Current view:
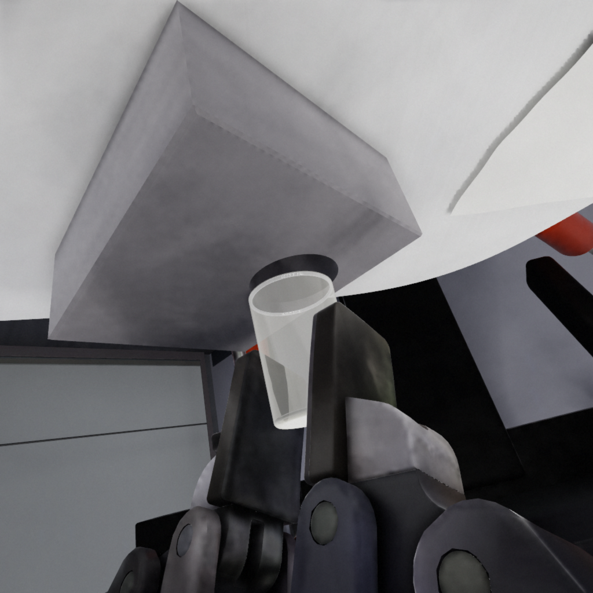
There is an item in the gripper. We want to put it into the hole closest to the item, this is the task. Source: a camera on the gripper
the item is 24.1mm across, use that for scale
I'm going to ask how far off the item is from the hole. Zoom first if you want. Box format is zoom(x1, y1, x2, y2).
zoom(220, 220, 400, 400)
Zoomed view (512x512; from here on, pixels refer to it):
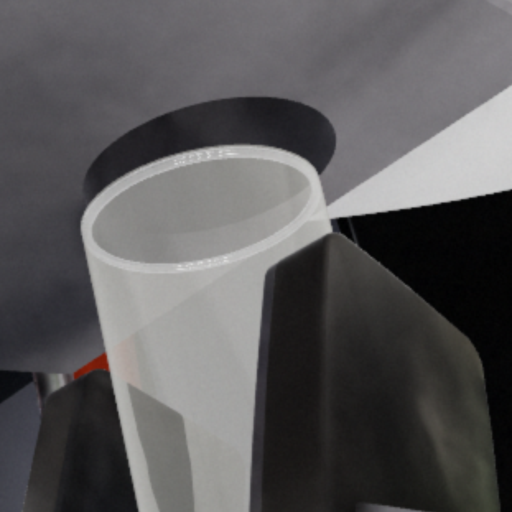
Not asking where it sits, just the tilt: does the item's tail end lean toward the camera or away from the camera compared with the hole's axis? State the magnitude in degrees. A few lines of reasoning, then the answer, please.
Leading end at (201, 210)
20 mm back along its center line: (246, 402)
If it were straight, that would be at (249, 402)
The difference has a component of 0.8 px toward the camera
At about 3.01 px/mm, that's 0.8 / 3.01 = 0.3 mm
Its tail end leans asin(0.3 / 20) = 1° that way, so its leading end points away from the camera
So: 1° toward
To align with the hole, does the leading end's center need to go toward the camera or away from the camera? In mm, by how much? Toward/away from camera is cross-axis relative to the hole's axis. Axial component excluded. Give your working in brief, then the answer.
Leading end at (201, 210), hole at (211, 172)
Gap along the axis ≈ 2.1 mm
Pushed straight in, it lands at (197, 192)
Its miss has a component of 16.1 px away from the camera
Scale that way ≈ 4.77 px/mm
Offset = 16.1 / 4.77 = 3.4 mm
So: 3.4 mm toward
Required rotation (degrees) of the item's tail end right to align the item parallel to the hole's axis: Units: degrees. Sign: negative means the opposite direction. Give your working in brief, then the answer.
Leading end at (201, 210)
20 mm back along its center line: (246, 402)
If it were straight, that would be at (249, 402)
The difference has a component of 3.4 px left
At about 11.05 px/mm, that's 3.4 / 11.05 = 0.3 mm
Its tail end leans asin(0.3 / 20) = 1° that way, so its leading end points right
So: 1
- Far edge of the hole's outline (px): (223, 226)
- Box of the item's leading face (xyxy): [80, 144, 319, 266]
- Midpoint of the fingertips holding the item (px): (260, 369)
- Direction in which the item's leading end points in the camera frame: [-0.21, -0.87, 0.45]
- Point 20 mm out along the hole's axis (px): (260, 364)
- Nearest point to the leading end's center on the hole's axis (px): (215, 191)
